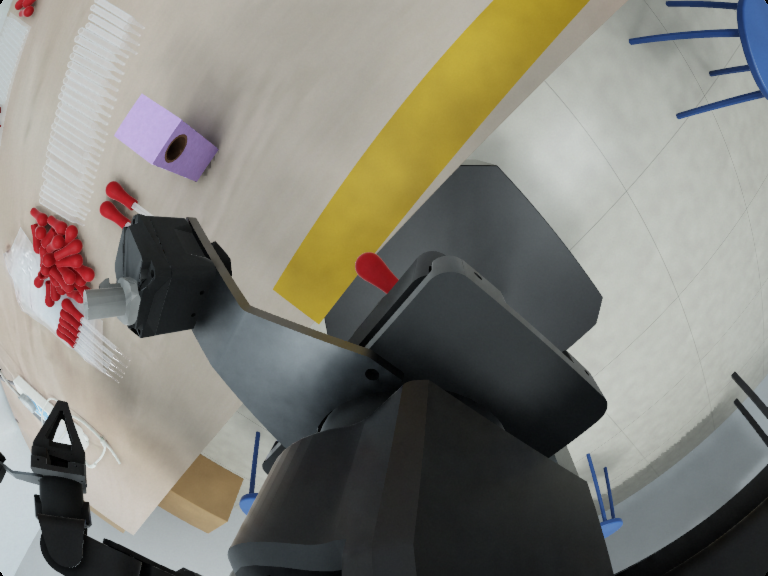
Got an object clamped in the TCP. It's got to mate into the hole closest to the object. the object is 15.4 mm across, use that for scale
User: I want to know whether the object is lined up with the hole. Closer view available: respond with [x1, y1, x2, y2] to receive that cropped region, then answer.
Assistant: [100, 0, 470, 370]
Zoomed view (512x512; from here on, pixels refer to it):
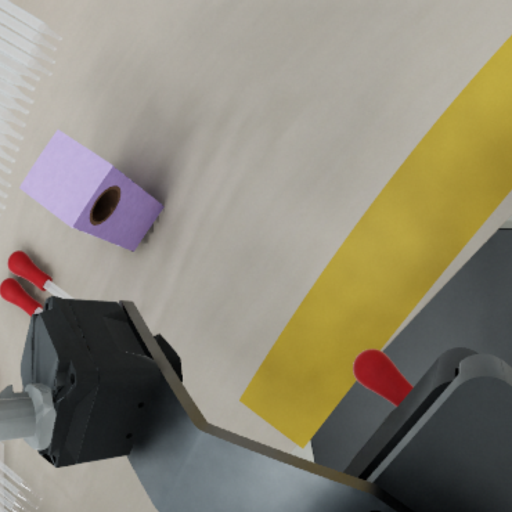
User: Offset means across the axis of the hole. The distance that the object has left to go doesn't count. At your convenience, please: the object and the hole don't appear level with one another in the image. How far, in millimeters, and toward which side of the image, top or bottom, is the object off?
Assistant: Toward the top, 9 mm
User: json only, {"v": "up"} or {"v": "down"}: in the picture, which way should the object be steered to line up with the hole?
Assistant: {"v": "down"}
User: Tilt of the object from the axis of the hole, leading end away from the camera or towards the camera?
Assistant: away
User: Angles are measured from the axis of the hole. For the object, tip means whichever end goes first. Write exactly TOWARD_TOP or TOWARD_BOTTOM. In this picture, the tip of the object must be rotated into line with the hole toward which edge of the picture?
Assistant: TOWARD_BOTTOM
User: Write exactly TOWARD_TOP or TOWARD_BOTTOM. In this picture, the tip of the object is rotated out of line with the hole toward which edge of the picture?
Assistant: TOWARD_TOP
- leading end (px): [357, 355]
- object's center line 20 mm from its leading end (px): [395, 388]
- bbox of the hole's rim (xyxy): [92, 189, 118, 222]
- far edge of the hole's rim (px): [112, 210]
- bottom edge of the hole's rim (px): [94, 221]
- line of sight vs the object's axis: 78°
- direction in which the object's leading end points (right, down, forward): [-0.75, -0.65, 0.08]
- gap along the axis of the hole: 128 mm
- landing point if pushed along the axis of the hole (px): [116, 188]
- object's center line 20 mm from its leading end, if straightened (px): [397, 383]
